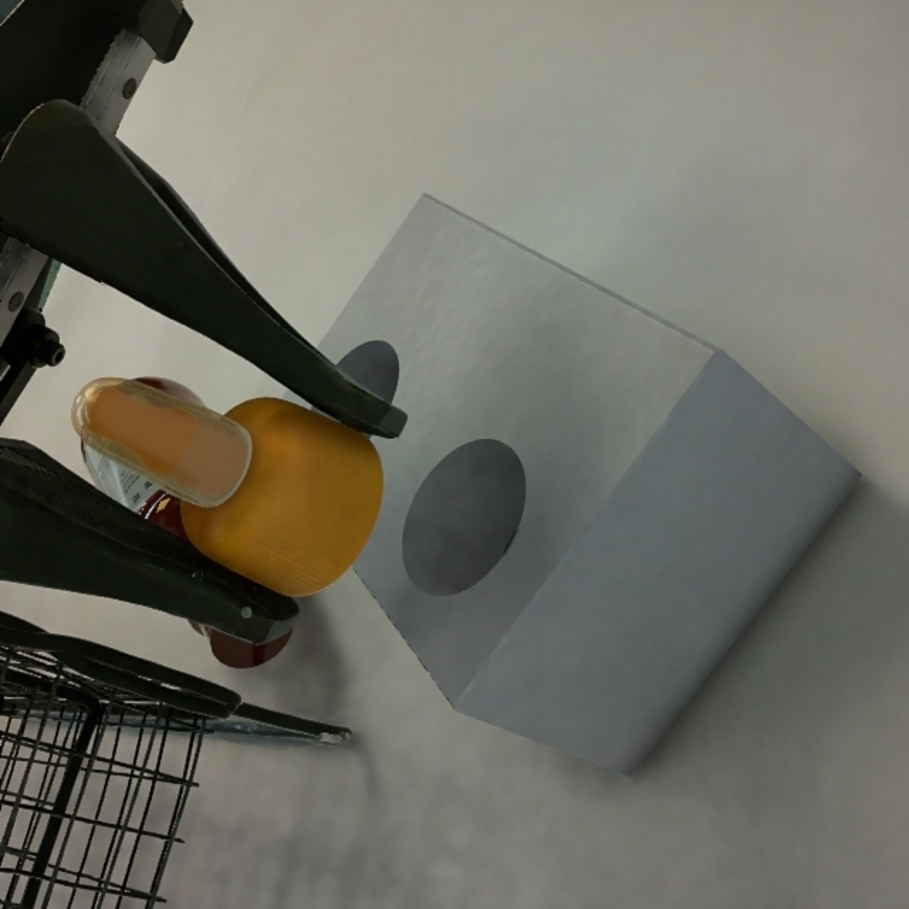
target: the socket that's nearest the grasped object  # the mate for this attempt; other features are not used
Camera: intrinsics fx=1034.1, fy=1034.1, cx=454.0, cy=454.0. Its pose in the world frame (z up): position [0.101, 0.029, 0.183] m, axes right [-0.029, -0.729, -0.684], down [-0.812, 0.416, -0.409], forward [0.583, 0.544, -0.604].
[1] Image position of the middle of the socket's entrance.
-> (461, 515)
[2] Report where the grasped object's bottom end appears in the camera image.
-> (319, 511)
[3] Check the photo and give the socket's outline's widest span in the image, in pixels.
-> 169
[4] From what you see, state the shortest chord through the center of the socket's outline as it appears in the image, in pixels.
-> 107
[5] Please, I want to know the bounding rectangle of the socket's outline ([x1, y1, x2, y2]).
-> [401, 438, 525, 595]
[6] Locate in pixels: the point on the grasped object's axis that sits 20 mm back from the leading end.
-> (235, 471)
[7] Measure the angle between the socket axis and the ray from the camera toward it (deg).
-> 51
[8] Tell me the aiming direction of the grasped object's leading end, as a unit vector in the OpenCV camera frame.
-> [0.64, 0.38, 0.67]
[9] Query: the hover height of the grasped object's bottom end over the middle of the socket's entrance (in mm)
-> 27
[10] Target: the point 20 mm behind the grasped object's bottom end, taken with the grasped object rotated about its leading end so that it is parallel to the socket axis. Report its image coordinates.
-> (231, 468)
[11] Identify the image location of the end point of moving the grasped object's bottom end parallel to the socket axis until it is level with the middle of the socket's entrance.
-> (424, 563)
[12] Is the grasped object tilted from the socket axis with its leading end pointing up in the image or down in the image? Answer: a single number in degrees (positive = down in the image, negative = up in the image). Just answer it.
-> 0
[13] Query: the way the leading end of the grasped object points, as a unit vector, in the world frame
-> [0.06, 0.06, -1.00]
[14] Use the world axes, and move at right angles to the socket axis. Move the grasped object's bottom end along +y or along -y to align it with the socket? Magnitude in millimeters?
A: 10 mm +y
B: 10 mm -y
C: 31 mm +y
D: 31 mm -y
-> B
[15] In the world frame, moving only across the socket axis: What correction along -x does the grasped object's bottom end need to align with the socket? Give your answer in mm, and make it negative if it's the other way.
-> -7
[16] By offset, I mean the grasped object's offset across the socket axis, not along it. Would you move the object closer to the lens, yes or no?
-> Yes
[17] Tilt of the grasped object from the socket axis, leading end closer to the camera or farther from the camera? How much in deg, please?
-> 5 degrees farther
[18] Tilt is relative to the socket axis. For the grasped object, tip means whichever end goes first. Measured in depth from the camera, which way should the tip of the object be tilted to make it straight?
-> Toward the camera
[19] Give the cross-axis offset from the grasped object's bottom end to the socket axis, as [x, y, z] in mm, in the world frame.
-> [6.5, -10.4, 0.0]
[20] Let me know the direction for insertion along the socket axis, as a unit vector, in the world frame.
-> [0.00, 0.00, -1.00]
